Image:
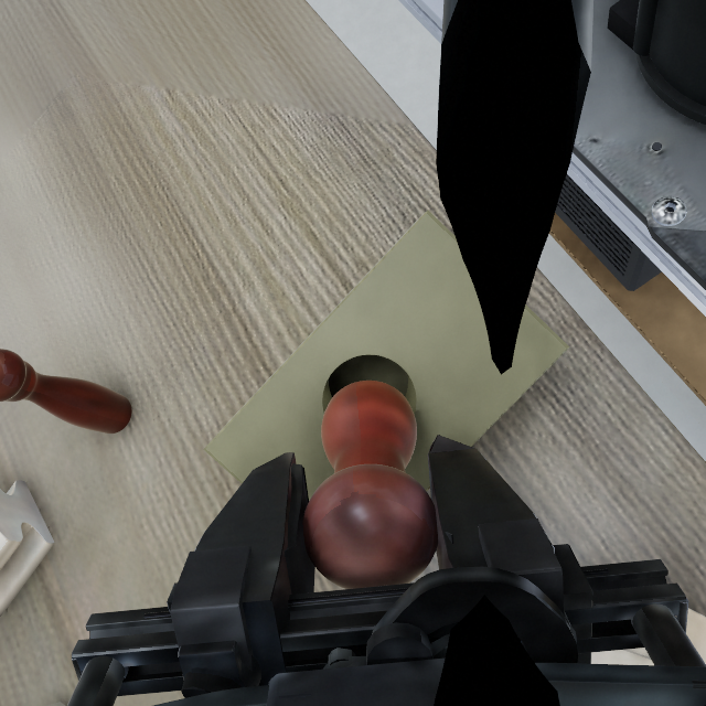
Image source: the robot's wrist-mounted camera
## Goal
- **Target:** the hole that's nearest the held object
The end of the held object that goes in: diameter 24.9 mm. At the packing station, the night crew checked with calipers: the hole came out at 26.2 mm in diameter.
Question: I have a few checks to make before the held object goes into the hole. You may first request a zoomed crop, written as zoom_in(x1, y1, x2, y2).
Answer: zoom_in(200, 300, 560, 660)
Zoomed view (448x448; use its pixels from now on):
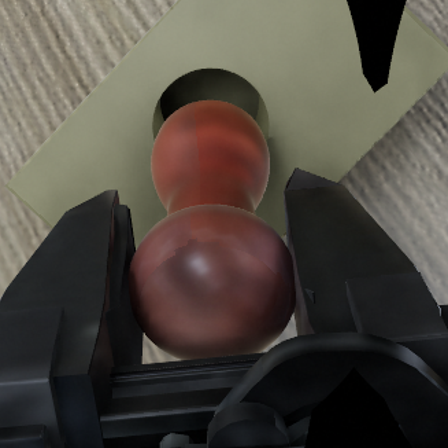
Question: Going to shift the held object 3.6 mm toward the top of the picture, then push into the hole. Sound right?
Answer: Not yet. Tilt the held object's back end 16 degrees toward the top of the picture, pivoting on its leading end. Then make that move, and push it straight in.
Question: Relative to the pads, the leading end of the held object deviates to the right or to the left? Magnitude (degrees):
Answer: Right, 2 degrees
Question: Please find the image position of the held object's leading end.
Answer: (210, 148)
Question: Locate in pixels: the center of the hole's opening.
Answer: (210, 126)
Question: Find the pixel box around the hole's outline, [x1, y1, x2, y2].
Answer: [152, 68, 269, 183]
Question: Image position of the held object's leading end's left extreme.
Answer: (154, 148)
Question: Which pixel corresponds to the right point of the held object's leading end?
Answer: (265, 148)
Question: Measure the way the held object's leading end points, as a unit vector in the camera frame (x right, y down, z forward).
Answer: [0.01, -0.38, 0.92]
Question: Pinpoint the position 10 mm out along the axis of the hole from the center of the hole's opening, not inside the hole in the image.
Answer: (211, 135)
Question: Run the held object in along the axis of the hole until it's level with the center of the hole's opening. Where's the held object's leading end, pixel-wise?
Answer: (209, 142)
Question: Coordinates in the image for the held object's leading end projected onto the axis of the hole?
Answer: (211, 131)
